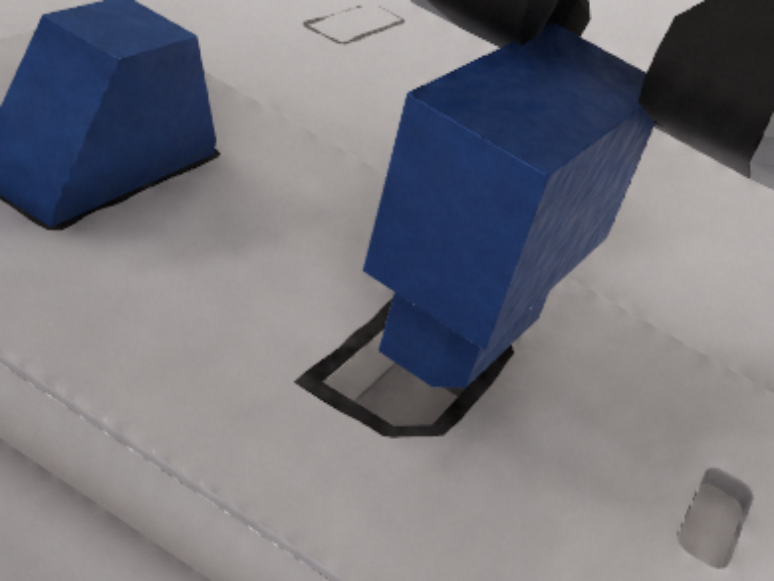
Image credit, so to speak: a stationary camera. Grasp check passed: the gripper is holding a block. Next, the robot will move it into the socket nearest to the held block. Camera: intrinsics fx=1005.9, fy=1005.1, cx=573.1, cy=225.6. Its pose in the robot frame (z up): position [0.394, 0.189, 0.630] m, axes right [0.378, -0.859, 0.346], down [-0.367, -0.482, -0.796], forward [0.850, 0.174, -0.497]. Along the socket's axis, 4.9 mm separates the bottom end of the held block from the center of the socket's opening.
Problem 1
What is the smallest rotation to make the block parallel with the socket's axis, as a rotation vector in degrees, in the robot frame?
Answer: [1, 4, 0]
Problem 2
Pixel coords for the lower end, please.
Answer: x=468, y=328
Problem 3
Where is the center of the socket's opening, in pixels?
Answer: x=424, y=357
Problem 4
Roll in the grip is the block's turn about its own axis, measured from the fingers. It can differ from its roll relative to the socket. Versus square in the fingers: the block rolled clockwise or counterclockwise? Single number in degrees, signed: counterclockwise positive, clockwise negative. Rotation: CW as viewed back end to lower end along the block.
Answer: -3
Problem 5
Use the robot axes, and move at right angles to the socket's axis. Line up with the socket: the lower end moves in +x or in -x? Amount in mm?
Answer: -x, 1 mm
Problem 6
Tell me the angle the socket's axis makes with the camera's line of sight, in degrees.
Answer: 50°
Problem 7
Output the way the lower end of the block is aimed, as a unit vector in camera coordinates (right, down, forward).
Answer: [-0.30, 0.77, 0.56]
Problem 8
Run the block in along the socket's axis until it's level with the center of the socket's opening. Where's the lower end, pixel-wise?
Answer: x=452, y=369
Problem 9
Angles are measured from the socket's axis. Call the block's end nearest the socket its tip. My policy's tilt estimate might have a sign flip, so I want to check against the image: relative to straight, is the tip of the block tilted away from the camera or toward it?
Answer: The tip is tilted away from the camera.
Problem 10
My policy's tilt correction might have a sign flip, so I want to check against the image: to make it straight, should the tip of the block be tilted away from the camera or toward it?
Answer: The tip should be tilted toward the camera.
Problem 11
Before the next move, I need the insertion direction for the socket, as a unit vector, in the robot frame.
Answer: [0.00, 0.00, -1.00]
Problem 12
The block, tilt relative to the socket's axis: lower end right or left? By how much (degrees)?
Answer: right, 2°
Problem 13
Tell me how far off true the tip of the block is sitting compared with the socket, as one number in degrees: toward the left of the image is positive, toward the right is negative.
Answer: -2°
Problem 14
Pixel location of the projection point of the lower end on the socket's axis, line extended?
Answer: x=439, y=316
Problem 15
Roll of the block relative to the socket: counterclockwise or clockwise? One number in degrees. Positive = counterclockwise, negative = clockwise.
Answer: -4
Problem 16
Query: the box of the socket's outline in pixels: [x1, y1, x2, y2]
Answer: [325, 288, 500, 425]
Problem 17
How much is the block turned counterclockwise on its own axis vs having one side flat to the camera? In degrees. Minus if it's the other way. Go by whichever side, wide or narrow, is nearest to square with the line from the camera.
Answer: -21
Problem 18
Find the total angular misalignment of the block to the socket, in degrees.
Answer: 4°
